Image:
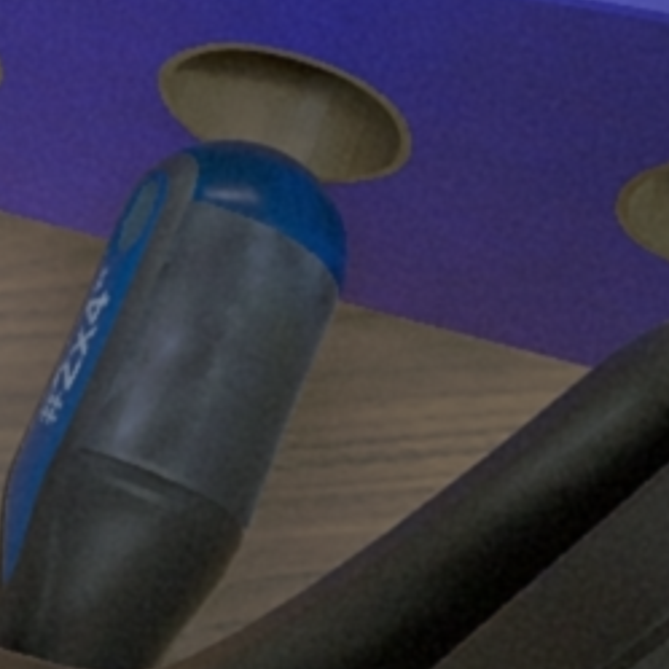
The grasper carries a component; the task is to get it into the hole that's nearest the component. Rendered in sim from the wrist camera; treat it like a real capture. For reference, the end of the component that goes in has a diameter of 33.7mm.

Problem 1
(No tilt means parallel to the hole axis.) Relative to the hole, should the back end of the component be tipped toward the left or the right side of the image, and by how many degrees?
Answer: Toward the right side, 2 degrees
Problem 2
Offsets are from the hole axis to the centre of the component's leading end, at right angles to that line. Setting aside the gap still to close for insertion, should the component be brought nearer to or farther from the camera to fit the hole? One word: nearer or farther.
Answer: nearer
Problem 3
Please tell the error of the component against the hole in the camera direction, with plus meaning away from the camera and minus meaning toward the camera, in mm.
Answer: +2 mm
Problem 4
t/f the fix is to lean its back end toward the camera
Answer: false
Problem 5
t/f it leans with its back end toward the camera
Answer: true
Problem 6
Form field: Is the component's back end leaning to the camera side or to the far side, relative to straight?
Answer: The back end leans 3° to the camera side.
